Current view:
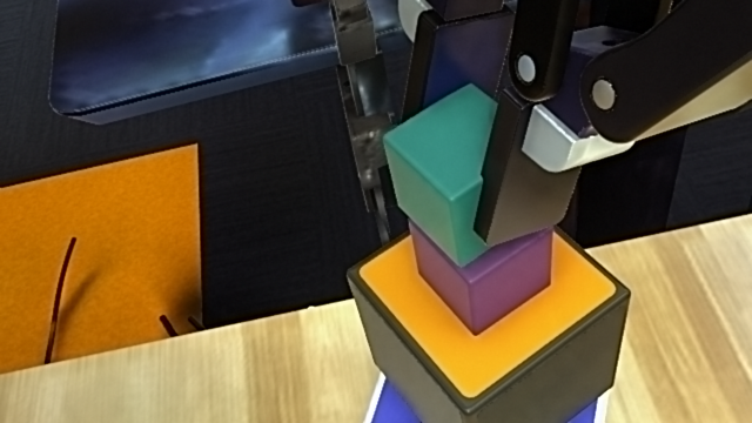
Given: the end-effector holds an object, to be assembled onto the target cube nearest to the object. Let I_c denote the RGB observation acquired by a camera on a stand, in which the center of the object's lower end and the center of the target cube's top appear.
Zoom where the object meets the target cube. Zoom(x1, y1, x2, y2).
zoom(290, 90, 550, 350)
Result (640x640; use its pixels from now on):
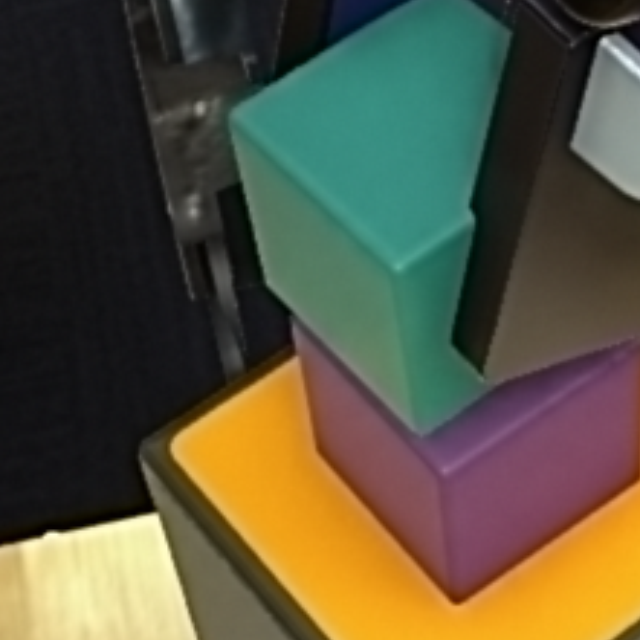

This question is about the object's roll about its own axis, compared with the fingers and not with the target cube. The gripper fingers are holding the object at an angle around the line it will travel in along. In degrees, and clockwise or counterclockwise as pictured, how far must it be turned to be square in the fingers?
5.8 degrees, clockwise

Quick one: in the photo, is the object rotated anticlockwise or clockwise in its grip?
It's rotated anticlockwise in its grip.

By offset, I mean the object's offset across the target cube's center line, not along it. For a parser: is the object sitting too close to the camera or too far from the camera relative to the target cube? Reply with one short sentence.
It is too far from the camera.

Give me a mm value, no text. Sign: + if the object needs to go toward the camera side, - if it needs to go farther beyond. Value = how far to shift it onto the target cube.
3

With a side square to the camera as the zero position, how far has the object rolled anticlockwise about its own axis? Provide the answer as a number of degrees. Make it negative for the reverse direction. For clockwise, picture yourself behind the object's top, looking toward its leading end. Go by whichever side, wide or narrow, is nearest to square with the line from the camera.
33.3

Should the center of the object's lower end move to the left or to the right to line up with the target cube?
Right

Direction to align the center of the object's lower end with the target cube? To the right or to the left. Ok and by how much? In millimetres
Right, 2 mm

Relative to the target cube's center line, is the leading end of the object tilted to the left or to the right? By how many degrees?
Right, 1.3°

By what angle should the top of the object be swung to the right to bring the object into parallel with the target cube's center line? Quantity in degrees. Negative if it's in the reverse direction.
1.3

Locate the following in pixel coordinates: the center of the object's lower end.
(442, 290)

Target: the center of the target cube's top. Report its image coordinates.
(465, 322)

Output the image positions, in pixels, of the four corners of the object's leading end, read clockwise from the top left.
(263, 284), (460, 154), (628, 297), (421, 442)

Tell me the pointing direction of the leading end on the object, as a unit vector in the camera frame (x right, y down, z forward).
[0.17, 0.61, 0.77]

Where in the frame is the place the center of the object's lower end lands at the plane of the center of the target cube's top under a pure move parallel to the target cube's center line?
(442, 298)

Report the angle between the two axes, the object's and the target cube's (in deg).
1.4°
